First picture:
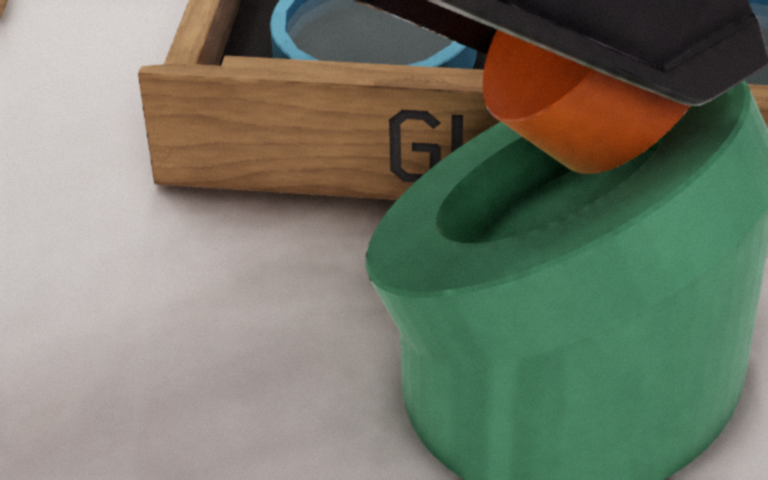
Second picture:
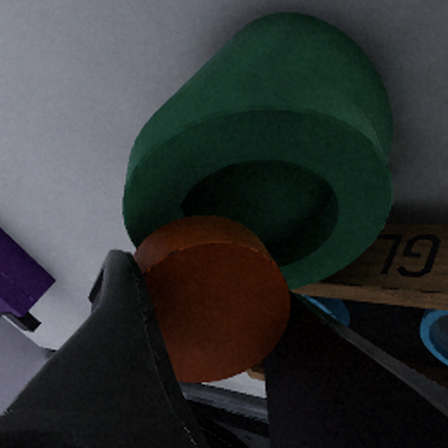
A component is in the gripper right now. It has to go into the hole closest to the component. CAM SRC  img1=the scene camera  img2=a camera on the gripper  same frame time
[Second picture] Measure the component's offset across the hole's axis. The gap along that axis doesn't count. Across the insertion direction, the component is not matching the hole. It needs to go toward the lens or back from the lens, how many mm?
Toward the lens, 12 mm.
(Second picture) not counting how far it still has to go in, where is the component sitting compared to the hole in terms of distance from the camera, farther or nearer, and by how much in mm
farther, 12 mm
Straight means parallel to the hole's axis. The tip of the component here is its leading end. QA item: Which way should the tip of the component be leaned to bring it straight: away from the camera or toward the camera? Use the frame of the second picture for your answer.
The tip should be leaned 25° toward the camera.
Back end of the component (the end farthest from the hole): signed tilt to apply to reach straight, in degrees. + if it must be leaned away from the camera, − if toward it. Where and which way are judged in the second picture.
25°
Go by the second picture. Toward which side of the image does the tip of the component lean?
Left
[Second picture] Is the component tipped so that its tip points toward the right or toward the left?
Its tip points toward the left.
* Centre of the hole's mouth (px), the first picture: (549, 170)
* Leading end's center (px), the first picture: (641, 67)
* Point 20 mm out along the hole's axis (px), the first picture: (491, 54)
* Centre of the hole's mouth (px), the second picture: (258, 223)
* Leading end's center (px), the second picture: (200, 284)
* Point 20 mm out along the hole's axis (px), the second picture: (266, 293)
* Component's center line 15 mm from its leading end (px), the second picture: (211, 318)
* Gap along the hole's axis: 9 mm
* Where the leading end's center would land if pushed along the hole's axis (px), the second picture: (200, 256)
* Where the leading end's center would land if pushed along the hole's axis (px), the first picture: (665, 117)
